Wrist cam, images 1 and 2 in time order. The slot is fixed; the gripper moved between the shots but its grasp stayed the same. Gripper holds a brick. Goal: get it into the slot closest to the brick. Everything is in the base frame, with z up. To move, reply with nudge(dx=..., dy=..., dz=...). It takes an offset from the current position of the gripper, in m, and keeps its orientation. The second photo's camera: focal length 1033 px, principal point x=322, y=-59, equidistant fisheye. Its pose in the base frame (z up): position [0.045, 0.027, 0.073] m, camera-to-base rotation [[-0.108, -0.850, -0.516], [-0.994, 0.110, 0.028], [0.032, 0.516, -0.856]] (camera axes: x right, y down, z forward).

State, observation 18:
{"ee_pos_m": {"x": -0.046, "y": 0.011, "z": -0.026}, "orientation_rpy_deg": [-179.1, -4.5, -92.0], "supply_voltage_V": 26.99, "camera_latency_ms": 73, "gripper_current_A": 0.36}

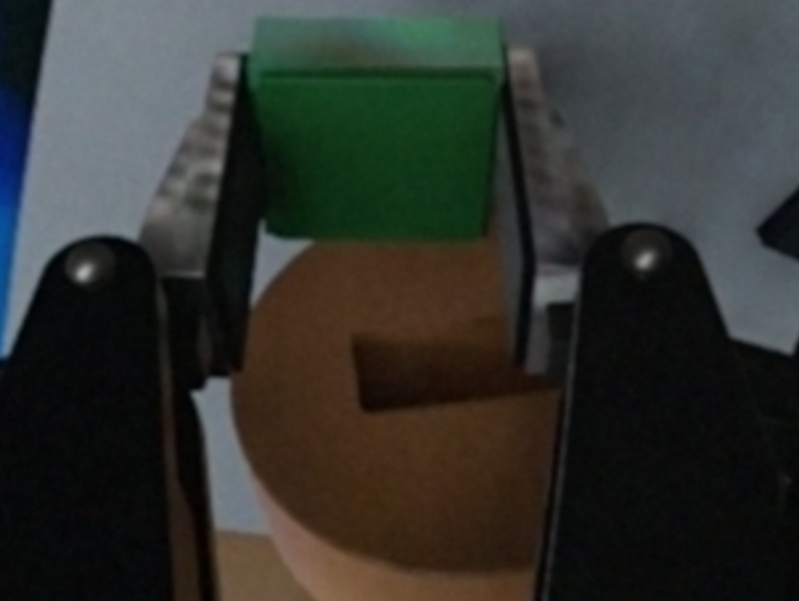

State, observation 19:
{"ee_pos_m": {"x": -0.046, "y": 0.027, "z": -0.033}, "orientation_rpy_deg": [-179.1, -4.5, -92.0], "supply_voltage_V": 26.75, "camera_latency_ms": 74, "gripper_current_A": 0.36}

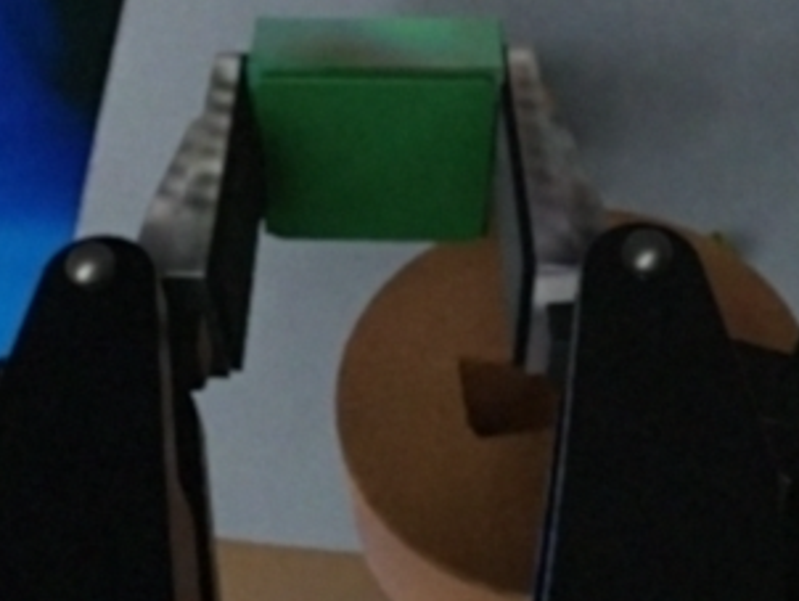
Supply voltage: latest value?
26.75 V

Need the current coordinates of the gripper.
{"x": -0.046, "y": 0.027, "z": -0.033}
